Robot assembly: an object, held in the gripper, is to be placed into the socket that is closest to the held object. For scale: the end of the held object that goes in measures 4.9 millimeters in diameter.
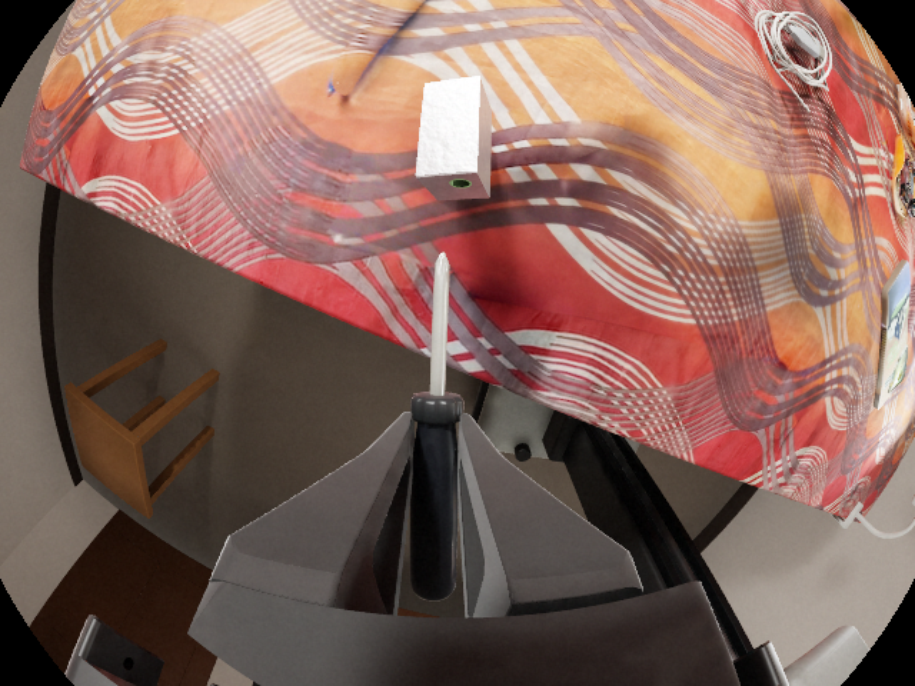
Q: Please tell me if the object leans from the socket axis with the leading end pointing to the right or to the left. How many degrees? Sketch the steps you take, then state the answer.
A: Leading end at [442, 252]
50 mm back along its center line: [436, 410]
If it were straight, that would be at [436, 410]
The difference has a component of 0.3 px to the right
At about 3.15 px/mm, that's 0.3 / 3.15 = 0.1 mm
Its tail end leans asin(0.1 / 50) = 0° that way
Final answer: 0°

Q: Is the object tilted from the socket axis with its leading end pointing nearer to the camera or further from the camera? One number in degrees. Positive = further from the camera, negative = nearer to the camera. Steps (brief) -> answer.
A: If it were straight, the object would be seen about 77° from end-on
It's seen about 78° from end-on
Its tail end leans 78 - 77 = 1° further from the camera, so its leading end points nearer to the camera
Final answer: -1

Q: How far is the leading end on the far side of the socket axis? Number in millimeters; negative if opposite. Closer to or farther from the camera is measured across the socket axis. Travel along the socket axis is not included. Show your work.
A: Leading end at [442, 252], socket at [460, 183]
Gap along the axis ≈ 22.7 mm
Pushed straight in, it lands at [446, 187]
Its miss has a component of 4.2 px further from the camera
Scale that way ≈ 1.2 px/mm
Offset = 4.2 / 1.2 = 3.5 mm
Final answer: +3.5

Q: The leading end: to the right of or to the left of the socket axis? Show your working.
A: Leading end at [442, 252], socket at [460, 183]
Gap along the axis ≈ 22.7 mm
Pushed straight in, it lands at [446, 187]
Its miss has a component of 13.8 px to the left
Scale that way ≈ 3.09 px/mm
Offset = 13.8 / 3.09 = 4.5 mm
Final answer: Left

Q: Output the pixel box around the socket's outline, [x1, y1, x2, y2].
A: [451, 179, 469, 187]

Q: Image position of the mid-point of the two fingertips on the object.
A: [436, 427]

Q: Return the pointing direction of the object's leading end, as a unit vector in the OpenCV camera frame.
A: [0.04, -1.00, -0.04]
